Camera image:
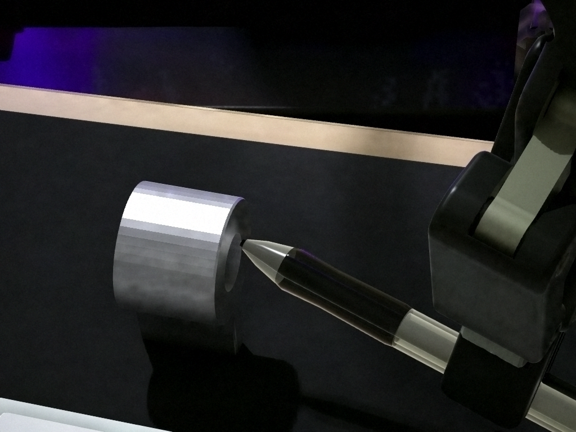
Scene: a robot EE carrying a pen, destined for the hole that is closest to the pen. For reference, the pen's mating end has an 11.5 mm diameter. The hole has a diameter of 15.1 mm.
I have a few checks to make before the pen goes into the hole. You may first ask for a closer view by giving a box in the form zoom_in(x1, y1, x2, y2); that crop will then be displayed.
zoom_in(170, 120, 400, 350)
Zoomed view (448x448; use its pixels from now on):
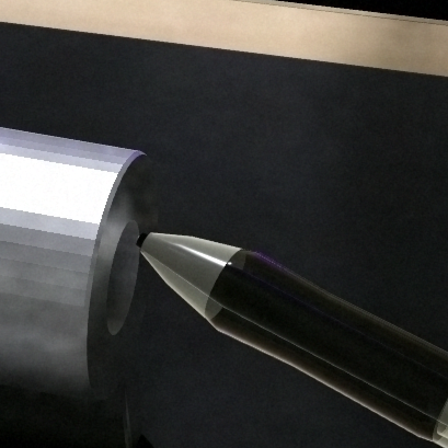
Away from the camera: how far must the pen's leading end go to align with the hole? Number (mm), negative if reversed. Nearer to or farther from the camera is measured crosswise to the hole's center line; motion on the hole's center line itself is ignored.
-3
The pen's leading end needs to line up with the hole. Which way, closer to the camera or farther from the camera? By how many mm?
closer, 3 mm
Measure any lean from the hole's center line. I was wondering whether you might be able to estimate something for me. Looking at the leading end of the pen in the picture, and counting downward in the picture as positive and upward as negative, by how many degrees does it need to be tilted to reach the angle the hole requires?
+17.1°
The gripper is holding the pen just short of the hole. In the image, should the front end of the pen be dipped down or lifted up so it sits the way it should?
down
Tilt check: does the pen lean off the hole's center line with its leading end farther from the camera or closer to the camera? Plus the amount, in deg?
farther, 3.5°
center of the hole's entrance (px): (123, 277)
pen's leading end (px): (136, 238)
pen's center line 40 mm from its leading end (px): (402, 377)
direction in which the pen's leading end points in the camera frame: [-0.86, -0.44, 0.26]
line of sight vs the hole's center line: 76.7°
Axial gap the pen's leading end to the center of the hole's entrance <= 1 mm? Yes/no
yes
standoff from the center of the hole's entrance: 0 mm
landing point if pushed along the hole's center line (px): (134, 237)
